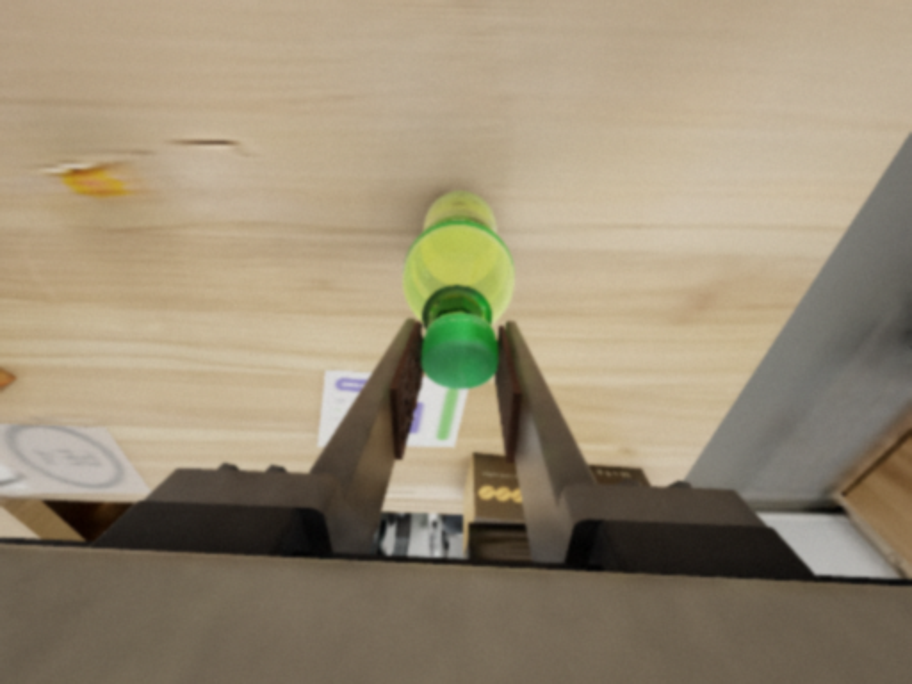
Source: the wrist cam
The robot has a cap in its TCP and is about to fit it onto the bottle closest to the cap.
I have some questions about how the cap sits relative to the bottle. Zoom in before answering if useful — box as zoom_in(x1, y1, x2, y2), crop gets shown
zoom_in(350, 260, 530, 440)
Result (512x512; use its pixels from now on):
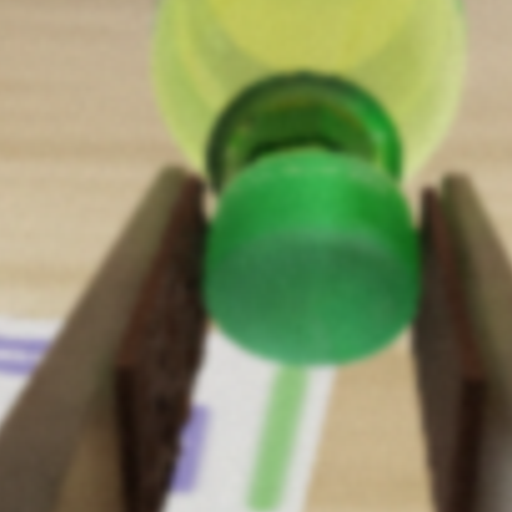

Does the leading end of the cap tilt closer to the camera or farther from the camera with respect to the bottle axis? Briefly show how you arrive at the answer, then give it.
If it were straight, the cap would be seen about 32° from end-on
It's seen about 45° from end-on
Its tail end leans 45 - 32 = 13° farther from the camera, so its leading end points closer to the camera
Final answer: Closer

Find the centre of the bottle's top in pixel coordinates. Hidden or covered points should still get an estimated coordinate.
[302, 208]

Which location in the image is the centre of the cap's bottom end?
[313, 226]

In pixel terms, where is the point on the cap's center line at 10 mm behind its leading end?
[311, 278]

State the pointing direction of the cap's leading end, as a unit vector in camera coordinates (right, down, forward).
[0.03, -0.71, 0.70]

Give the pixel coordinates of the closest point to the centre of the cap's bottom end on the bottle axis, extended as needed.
[301, 227]

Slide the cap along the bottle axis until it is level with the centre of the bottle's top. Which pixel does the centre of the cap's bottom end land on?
[313, 207]
